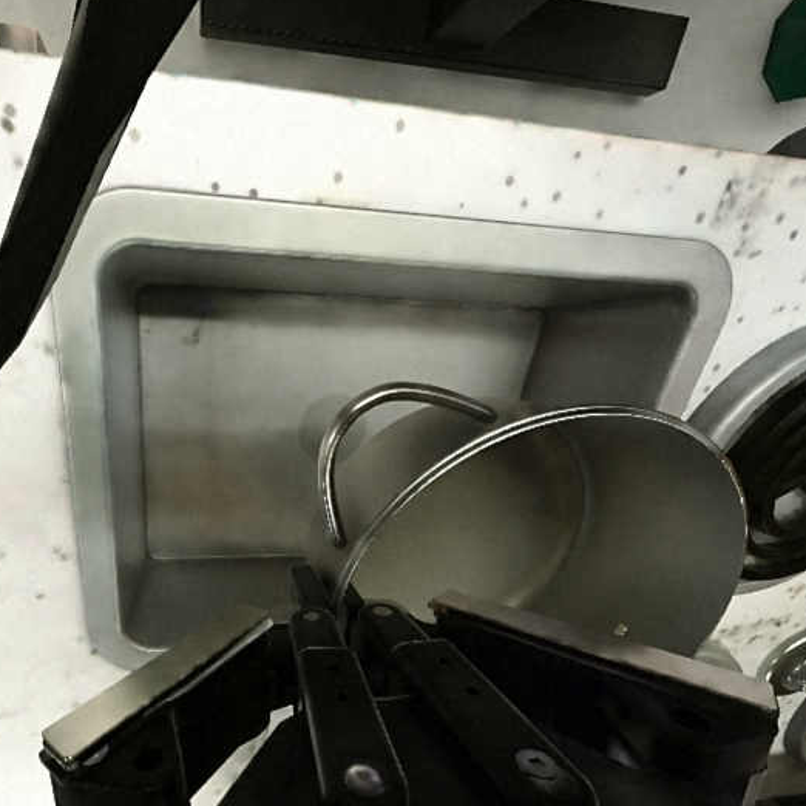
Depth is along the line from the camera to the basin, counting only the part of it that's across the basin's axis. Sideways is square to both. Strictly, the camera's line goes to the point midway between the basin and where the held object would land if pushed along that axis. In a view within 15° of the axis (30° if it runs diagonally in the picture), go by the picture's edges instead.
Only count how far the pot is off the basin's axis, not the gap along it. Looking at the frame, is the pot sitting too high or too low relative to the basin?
Too low
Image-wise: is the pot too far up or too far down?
Too far down
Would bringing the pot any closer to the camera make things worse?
No
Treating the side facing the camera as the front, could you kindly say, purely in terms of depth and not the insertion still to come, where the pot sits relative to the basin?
Behind it
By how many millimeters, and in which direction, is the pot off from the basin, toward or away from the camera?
28.5 mm away from the camera
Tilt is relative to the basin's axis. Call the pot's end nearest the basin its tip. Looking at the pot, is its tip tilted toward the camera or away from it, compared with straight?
away
